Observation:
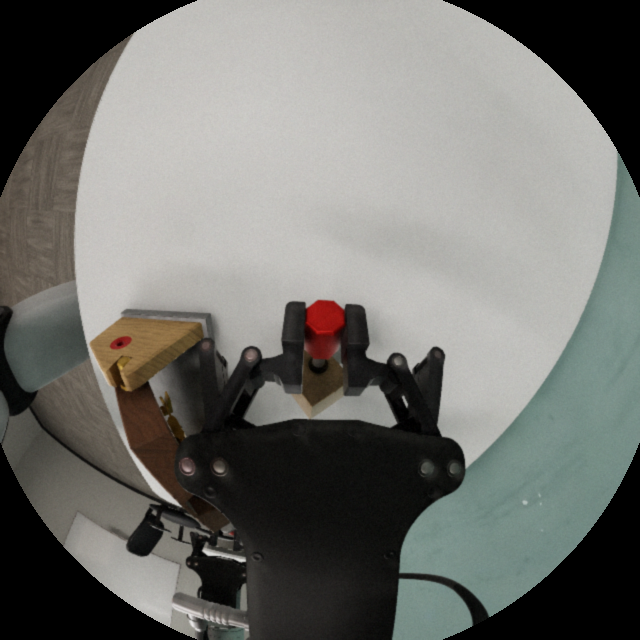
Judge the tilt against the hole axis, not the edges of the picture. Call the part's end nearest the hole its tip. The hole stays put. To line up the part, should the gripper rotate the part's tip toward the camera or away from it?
Rotate the tip 9° toward the camera.
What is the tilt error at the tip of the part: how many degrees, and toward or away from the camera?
9° away from the camera
